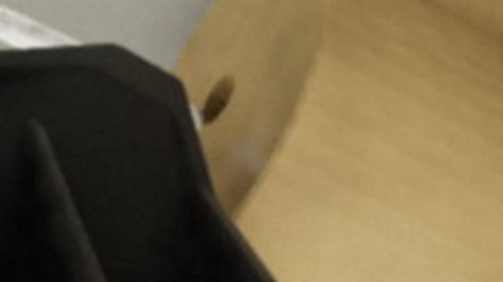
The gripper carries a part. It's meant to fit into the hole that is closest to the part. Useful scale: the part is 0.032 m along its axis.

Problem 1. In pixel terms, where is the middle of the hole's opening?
(217, 99)
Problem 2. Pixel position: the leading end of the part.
(195, 123)
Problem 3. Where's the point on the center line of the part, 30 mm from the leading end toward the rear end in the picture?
(4, 23)
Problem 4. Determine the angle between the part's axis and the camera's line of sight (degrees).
67°
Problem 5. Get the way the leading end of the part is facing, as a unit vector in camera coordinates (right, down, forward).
[0.85, 0.47, 0.23]
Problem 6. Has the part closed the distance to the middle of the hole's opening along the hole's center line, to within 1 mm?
no
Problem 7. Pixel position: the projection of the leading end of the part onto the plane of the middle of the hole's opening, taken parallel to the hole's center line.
(226, 139)
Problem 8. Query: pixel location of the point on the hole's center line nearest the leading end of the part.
(189, 84)
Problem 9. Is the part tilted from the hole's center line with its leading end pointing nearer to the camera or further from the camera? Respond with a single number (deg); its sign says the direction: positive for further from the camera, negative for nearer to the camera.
3
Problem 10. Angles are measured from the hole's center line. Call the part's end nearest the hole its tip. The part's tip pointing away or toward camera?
away
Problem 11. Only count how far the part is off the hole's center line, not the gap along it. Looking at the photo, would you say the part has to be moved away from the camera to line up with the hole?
Yes
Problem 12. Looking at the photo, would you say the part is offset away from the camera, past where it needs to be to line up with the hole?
No
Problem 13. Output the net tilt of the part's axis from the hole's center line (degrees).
3°
